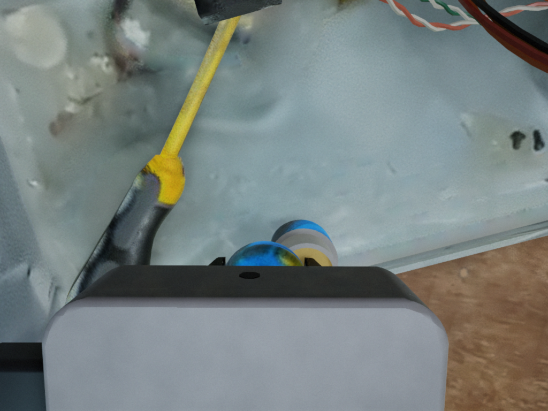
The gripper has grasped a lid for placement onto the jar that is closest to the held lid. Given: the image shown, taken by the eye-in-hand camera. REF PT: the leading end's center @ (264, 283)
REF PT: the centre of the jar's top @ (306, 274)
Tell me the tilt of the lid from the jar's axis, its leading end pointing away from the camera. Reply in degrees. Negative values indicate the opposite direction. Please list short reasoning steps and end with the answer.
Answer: Leading end at (264, 283)
10 mm back along its center line: (264, 288)
If it were straight, that would be at (264, 292)
The difference has a component of 4.1 px nearer to the camera
At about 2.61 px/mm, that's 4.1 / 2.61 = 1.6 mm
Its tail end leans asin(1.6 / 10) = 9° that way, so its leading end points further from the camera
So: 9
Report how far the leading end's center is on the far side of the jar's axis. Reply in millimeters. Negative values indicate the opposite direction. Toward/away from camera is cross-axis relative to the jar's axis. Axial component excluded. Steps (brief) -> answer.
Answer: Leading end at (264, 283), jar at (306, 274)
Gap along the axis ≈ 10.9 mm
Pushed straight on, it lands at (264, 274)
Its miss has a component of 4.5 px nearer to the camera
Scale that way ≈ 2.31 px/mm
Offset = 4.5 / 2.31 = 1.9 mm
So: -1.9
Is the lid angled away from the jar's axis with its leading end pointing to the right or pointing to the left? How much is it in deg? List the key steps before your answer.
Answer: Leading end at (264, 283)
10 mm back along its center line: (264, 288)
If it were straight, that would be at (264, 292)
The difference has a component of 0.8 px to the right
At about 2.73 px/mm, that's 0.8 / 2.73 = 0.3 mm
Its tail end leans asin(0.3 / 10) = 2° that way, so its leading end points to the left
So: Left, 2°
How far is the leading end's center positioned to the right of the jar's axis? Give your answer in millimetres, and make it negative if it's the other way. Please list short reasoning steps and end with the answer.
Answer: Leading end at (264, 283), jar at (306, 274)
Gap along the axis ≈ 10.9 mm
Pushed straight on, it lands at (264, 274)
Its miss has a component of 41.1 px to the left
Scale that way ≈ 2.41 px/mm
Offset = 41.1 / 2.41 = 17.1 mm
So: -17.1
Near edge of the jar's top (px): (303, 242)
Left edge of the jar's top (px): (273, 278)
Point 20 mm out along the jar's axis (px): (310, 292)
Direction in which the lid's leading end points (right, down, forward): [-0.02, -0.01, 1.00]
